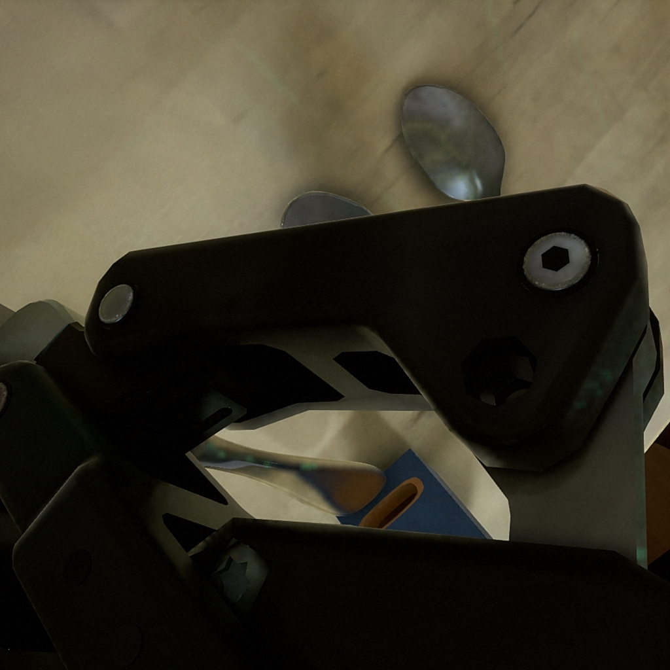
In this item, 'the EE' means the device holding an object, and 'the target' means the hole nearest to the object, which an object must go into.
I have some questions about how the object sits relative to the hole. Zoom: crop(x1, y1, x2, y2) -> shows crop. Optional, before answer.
crop(280, 390, 470, 580)
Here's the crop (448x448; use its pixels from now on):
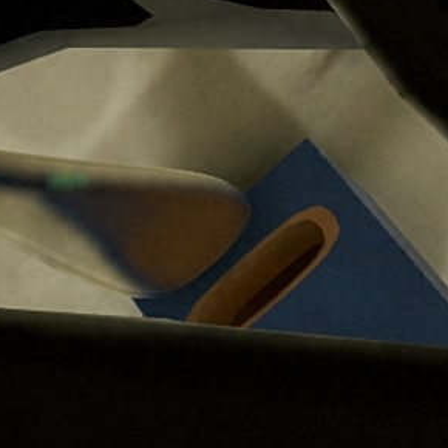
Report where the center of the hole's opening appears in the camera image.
(260, 278)
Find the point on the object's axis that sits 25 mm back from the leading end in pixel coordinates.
(149, 232)
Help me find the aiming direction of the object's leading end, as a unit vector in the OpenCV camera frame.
[0.42, 0.29, 0.86]
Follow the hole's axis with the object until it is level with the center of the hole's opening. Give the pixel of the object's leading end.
(220, 252)
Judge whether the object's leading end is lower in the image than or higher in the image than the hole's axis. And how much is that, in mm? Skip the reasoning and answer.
5.0 mm higher
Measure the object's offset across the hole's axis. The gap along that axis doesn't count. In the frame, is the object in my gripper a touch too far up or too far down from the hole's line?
up
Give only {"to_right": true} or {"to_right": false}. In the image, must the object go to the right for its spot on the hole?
{"to_right": true}
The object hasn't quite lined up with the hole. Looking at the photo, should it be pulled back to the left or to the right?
It should be pulled back to the right.
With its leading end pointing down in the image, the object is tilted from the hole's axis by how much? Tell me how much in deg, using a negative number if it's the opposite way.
-8
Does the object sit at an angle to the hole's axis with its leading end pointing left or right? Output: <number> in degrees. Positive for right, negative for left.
2
